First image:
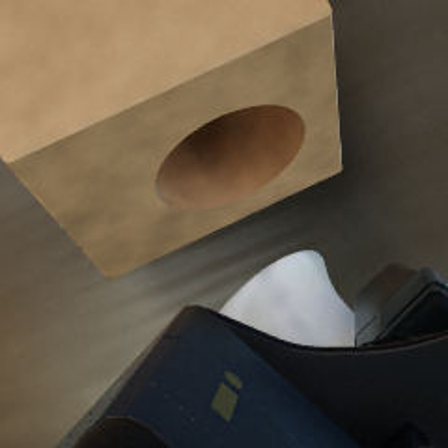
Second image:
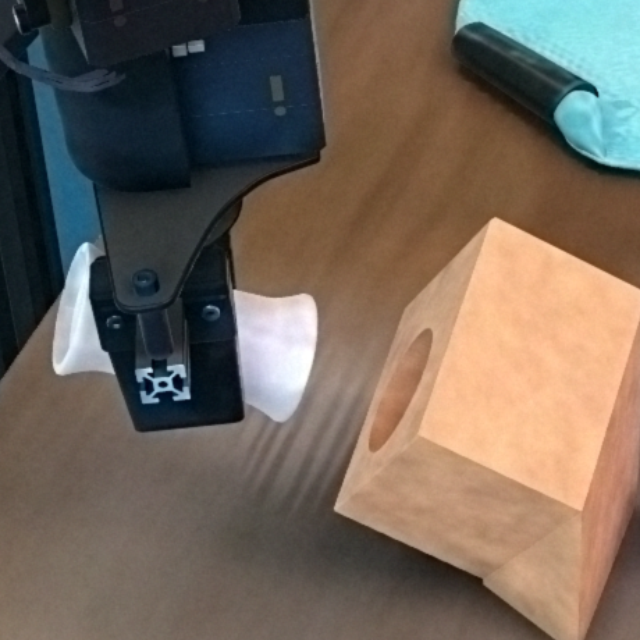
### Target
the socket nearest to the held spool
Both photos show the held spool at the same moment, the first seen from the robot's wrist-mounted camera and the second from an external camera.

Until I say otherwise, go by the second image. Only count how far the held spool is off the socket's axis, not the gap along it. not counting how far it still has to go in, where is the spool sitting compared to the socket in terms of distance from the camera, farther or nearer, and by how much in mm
farther, 20 mm
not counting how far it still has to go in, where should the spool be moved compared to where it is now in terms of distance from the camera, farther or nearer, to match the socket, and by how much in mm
nearer, 20 mm
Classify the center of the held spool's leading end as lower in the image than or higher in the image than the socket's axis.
lower
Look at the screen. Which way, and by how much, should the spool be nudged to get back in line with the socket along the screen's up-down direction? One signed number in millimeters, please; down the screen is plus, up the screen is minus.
-4 mm
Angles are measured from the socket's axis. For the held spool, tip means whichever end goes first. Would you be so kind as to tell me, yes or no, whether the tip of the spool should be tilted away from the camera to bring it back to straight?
No
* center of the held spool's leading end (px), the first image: (263, 302)
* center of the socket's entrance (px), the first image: (232, 161)
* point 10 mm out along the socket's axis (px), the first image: (254, 205)
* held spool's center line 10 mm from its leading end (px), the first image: (294, 338)
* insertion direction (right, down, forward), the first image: [-0.43, -0.86, 0.29]
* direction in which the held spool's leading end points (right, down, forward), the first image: [-0.63, -0.72, 0.28]
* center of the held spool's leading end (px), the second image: (295, 358)
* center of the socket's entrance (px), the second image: (400, 390)
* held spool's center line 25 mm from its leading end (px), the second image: (189, 334)
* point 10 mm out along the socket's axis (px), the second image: (359, 371)
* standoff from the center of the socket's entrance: 21 mm
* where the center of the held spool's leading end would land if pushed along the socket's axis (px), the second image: (377, 397)
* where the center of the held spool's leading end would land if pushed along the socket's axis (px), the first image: (221, 217)
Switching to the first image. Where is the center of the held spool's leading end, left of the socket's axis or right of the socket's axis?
left
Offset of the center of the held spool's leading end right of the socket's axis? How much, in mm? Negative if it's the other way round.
-7
